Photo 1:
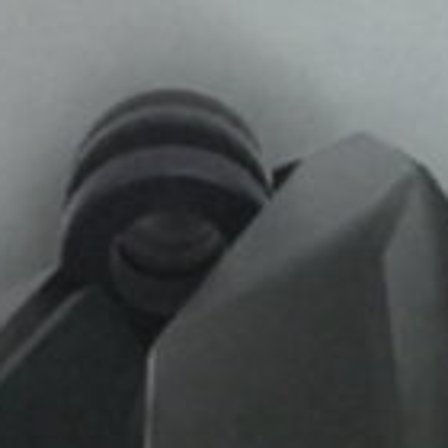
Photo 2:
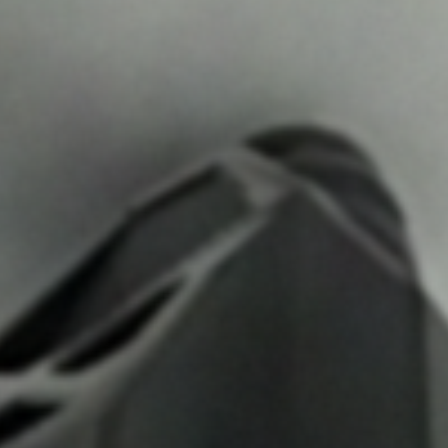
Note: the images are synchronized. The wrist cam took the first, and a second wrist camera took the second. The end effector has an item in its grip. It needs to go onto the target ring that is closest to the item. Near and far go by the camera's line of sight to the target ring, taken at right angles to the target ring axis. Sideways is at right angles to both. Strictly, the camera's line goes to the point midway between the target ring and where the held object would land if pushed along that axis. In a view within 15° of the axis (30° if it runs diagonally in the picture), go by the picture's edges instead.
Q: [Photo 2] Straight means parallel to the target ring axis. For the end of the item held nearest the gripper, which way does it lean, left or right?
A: left
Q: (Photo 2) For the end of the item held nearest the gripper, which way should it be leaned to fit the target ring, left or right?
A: right
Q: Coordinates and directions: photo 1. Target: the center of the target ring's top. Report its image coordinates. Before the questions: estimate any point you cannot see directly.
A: (169, 218)
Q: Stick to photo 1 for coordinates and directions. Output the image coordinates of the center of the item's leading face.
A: (169, 233)
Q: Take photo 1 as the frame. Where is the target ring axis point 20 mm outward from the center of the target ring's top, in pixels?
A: (152, 427)
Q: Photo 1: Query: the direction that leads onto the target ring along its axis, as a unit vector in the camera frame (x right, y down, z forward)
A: [0.00, -0.20, 0.98]
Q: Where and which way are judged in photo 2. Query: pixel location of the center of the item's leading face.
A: (320, 275)
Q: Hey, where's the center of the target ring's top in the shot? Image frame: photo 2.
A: (312, 256)
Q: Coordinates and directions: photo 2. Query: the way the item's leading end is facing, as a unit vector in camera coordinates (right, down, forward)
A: [0.08, -0.41, 0.91]
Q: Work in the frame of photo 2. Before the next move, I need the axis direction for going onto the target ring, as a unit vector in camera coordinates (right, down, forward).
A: [-0.15, -0.34, 0.93]
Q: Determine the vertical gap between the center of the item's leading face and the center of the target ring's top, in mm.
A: 2
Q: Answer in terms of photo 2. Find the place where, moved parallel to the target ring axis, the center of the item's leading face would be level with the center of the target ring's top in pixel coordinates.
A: (312, 257)
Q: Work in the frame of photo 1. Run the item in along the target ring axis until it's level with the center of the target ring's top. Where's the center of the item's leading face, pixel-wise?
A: (170, 218)
